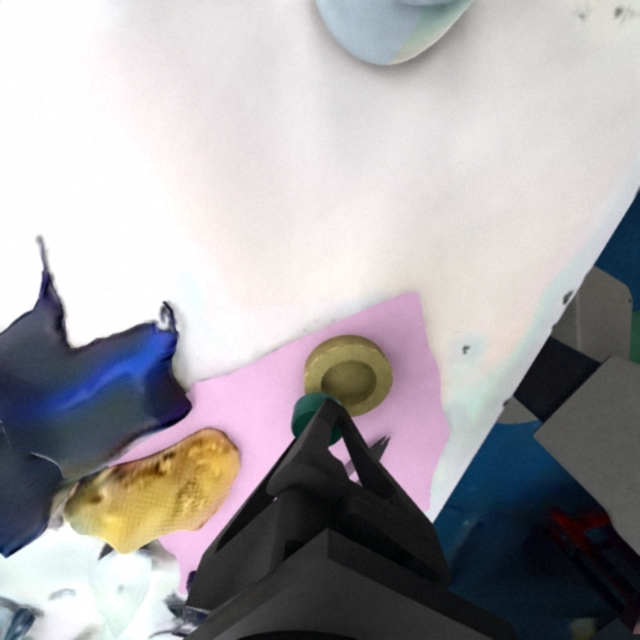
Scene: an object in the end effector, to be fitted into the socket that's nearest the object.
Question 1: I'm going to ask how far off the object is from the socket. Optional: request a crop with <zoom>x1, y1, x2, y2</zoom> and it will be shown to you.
<zoom>260, 310, 470, 520</zoom>
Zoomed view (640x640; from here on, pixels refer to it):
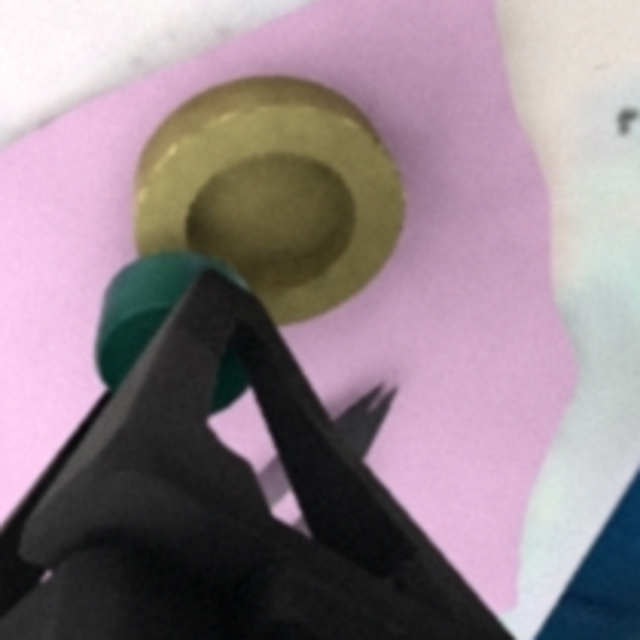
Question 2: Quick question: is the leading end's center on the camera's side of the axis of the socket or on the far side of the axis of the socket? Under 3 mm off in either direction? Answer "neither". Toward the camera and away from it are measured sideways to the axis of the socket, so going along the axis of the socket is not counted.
Far side
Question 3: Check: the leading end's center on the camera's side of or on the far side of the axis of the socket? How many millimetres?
Far side, 15.0 mm
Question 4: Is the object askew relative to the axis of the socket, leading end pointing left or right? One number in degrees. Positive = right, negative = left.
6.2
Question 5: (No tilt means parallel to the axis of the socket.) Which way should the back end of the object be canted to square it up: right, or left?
It should be canted right.
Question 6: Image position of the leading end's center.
(178, 313)
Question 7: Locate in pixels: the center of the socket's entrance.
(271, 226)
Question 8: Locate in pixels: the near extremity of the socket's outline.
(260, 153)
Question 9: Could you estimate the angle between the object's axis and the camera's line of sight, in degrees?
43.2 degrees
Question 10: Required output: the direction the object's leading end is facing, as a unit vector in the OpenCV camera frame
[0.03, -0.41, 0.91]
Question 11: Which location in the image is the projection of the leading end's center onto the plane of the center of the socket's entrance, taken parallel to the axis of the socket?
(176, 298)
